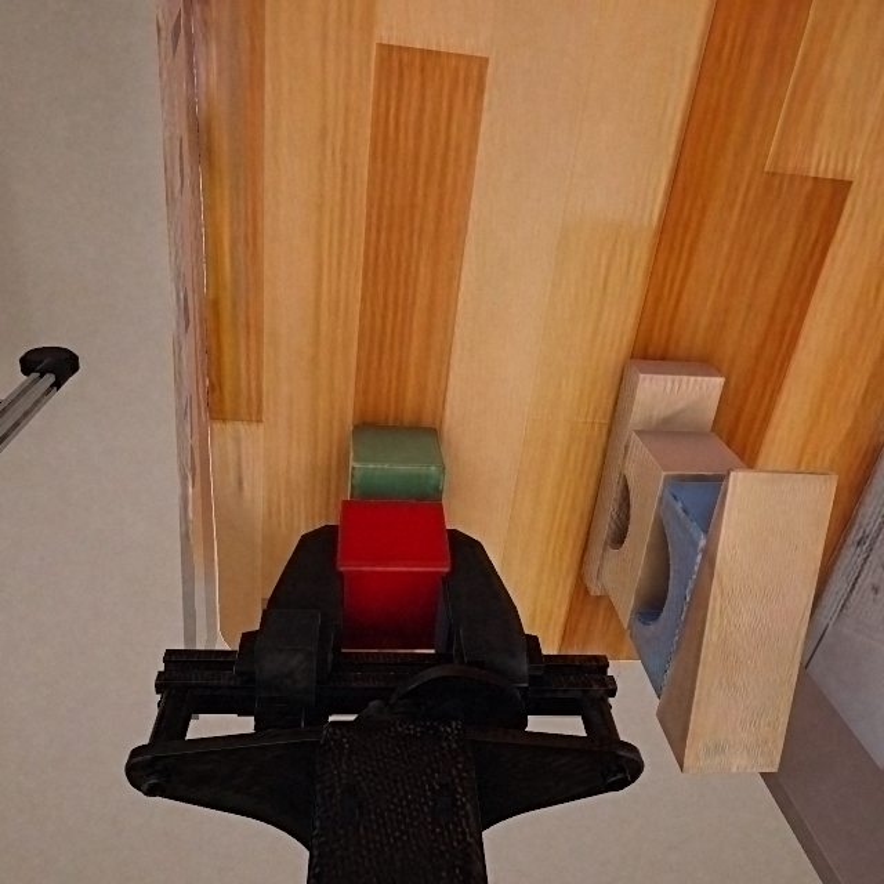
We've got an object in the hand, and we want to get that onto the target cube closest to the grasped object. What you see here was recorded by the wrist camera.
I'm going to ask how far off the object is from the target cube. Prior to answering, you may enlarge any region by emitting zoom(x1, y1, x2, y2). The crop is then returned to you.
zoom(260, 410, 540, 690)
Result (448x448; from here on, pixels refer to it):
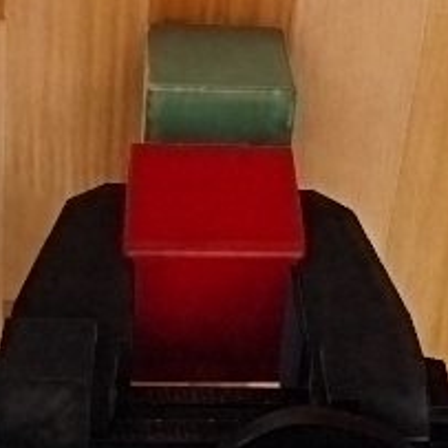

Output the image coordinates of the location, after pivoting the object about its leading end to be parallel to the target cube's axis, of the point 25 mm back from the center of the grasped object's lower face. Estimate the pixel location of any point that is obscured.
(214, 297)

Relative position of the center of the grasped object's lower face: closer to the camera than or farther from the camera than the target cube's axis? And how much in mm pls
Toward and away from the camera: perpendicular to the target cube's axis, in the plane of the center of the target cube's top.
closer, 2 mm

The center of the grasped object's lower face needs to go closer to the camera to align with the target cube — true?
no

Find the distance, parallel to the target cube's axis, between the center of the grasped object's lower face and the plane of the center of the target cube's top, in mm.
22 mm

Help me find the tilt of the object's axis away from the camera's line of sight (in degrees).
38 degrees

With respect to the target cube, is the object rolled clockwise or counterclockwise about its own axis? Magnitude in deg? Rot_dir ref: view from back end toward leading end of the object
counterclockwise, 1 degree

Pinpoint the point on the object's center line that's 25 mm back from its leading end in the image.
(210, 304)

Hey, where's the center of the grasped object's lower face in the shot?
(207, 208)

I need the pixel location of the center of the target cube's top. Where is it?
(217, 153)

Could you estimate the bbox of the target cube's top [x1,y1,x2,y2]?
[139, 84, 299, 218]

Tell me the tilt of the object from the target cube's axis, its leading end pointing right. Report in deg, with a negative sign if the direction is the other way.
2

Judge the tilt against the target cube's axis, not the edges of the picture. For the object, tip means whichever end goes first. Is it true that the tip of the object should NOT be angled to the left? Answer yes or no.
no

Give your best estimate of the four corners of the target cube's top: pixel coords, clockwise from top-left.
(145, 84), (299, 89), (284, 218), (139, 216)

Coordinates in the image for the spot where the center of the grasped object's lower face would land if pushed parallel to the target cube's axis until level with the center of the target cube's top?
(202, 144)

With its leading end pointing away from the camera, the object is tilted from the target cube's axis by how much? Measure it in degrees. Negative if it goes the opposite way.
-3

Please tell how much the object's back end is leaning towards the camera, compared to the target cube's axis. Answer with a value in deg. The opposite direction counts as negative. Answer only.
-3

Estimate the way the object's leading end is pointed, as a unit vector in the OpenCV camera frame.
[-0.08, -0.51, 0.86]

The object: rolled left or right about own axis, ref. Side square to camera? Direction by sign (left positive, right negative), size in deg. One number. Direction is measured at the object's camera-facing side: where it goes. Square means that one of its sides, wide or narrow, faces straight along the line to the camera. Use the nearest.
-4

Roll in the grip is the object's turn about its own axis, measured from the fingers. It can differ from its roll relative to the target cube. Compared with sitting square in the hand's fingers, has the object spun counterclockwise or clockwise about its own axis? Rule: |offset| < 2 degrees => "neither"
neither

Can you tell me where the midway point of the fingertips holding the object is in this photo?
(209, 239)
